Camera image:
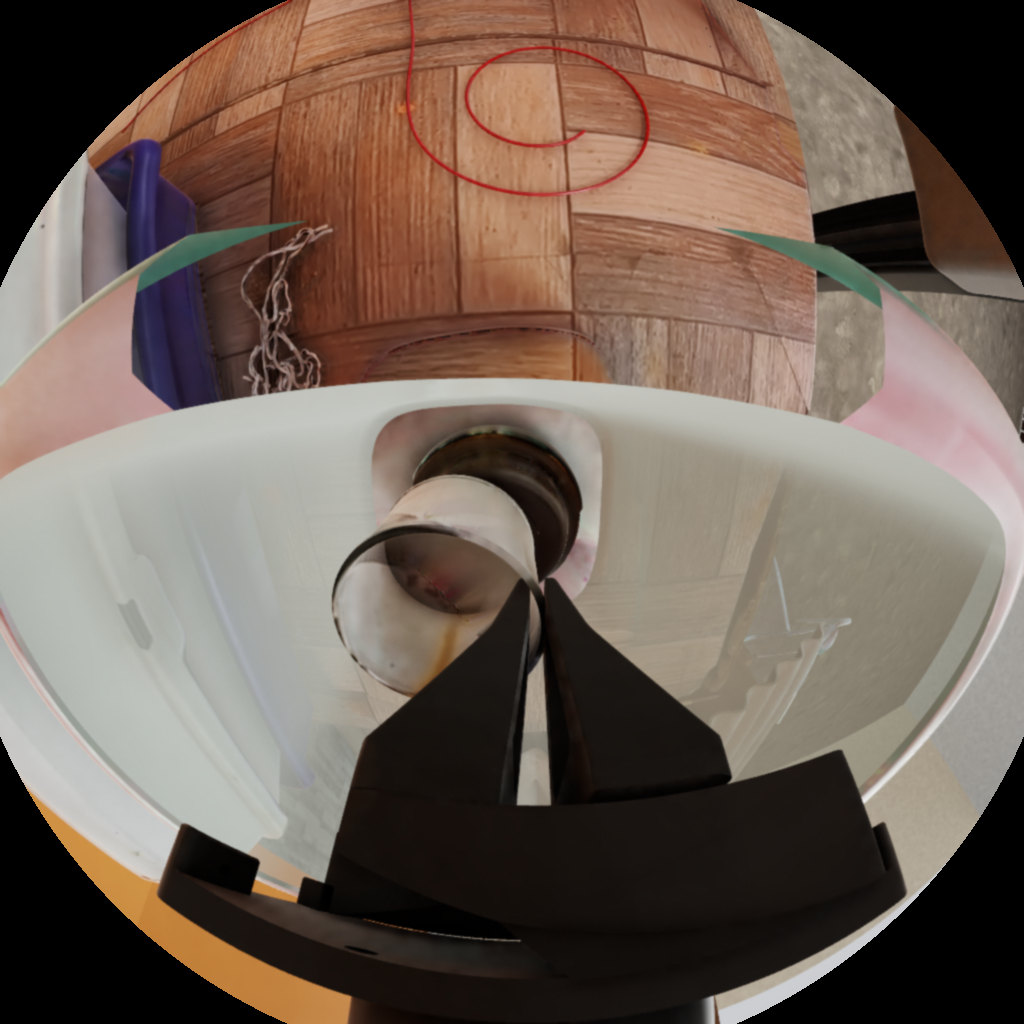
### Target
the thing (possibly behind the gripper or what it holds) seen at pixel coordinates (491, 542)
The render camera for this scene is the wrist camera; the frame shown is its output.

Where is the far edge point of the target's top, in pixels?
[484, 588]
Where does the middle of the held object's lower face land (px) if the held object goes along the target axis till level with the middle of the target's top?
[458, 543]
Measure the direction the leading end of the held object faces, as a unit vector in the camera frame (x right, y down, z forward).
[-0.02, -0.33, 0.94]
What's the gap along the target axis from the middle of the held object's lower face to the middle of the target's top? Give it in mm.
5.3 mm
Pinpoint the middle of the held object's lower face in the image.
[457, 549]
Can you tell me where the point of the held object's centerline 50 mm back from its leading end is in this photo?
[438, 620]
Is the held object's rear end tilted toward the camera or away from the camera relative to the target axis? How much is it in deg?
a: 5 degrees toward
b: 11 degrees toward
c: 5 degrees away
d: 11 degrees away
a
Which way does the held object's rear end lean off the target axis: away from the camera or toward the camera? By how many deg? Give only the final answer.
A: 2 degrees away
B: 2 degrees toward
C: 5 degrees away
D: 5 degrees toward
D
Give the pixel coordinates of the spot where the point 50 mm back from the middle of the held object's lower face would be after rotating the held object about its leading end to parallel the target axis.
[440, 631]
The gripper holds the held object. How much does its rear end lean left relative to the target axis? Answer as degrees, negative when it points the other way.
1
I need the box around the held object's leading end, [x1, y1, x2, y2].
[383, 475, 533, 613]
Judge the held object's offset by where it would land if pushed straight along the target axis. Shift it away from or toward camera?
Toward
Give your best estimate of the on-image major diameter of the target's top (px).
111 px
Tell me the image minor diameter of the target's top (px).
97 px
